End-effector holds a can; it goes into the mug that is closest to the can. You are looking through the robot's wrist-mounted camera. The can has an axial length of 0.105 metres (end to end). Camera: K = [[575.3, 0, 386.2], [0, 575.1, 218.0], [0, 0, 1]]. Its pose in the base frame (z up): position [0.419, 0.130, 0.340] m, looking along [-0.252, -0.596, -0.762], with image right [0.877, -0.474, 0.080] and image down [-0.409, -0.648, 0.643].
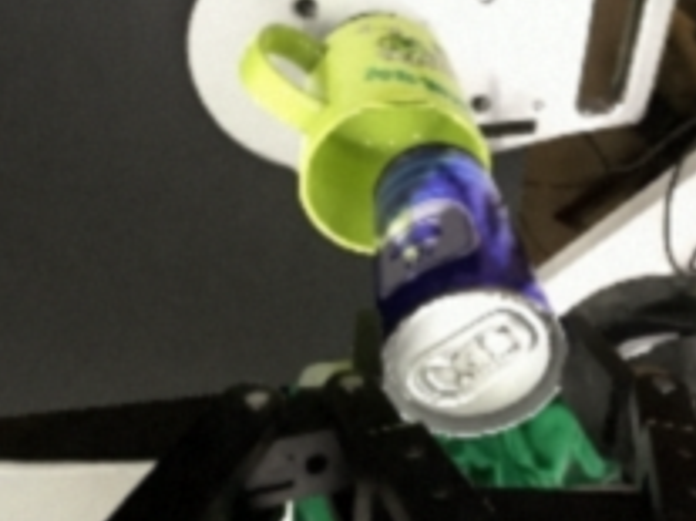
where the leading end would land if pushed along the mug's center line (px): [429, 182]
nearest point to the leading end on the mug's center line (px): [398, 202]

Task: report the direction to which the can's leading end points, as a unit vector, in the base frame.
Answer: [-0.06, -0.20, -0.98]

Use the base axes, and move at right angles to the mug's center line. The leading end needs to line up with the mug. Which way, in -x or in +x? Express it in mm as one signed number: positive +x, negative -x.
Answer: -14
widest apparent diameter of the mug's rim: 180 px
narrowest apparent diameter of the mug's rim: 143 px
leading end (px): [433, 198]
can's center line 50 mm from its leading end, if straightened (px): [452, 283]
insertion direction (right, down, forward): [-0.08, -0.64, 0.76]

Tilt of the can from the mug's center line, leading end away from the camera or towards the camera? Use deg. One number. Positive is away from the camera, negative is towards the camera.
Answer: 12
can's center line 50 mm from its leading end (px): [447, 261]

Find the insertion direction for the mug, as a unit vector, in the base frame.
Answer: [0.00, 0.00, -1.00]
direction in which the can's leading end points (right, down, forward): [-0.03, -0.47, 0.88]
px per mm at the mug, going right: 2.2

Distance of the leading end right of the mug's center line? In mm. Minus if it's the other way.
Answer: 15

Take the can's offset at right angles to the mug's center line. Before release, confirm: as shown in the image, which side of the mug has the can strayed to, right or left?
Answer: Right
